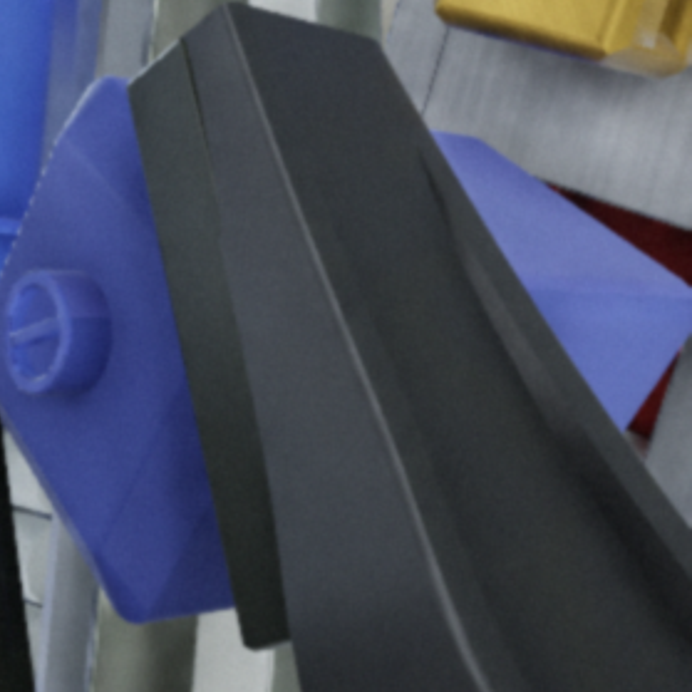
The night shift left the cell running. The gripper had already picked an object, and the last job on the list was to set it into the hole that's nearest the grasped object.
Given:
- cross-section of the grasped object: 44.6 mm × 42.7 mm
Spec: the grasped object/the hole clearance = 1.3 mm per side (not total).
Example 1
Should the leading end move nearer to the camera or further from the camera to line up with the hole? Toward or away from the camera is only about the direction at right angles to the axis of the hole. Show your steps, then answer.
Leading end at [494, 337], hole at [505, 335]
Gap along the axis ≈ 10.2 mm
Pushed straight in, it lands at [523, 331]
Its miss has a component of 18.6 px nearer to the camera
Scale that way ≈ 6.54 px/mm
Offset = 18.6 / 6.54 = 2.8 mm
Final answer: further
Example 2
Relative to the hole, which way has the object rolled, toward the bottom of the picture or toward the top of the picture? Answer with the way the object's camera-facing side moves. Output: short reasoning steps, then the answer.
Across its leading end, its midline runs from [420, 458] to [575, 204]
Matched to the hole, that would run from [447, 481] to [542, 187]
So it's rolled about 14° toward the bottom of the picture
Final answer: down
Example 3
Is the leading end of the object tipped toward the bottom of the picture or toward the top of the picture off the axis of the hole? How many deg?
down, 7°
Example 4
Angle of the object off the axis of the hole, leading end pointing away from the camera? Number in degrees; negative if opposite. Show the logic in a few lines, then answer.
Leading end at [494, 337]
50 mm back along its center line: [232, 334]
If it were straight, that would be at [299, 374]
The difference has a component of 61.7 px further from the camera
At about 7.3 px/mm, that's 61.7 / 7.3 = 8.5 mm
Its tail end leans asin(8.5 / 50) = 10° that way, so its leading end points nearer to the camera
Final answer: -10
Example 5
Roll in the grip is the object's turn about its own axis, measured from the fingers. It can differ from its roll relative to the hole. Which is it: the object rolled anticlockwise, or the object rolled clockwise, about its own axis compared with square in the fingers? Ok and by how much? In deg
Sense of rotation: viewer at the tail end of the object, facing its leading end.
anticlockwise, 32°
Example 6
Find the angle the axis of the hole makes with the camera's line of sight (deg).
24°
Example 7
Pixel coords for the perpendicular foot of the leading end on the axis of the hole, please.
[475, 341]
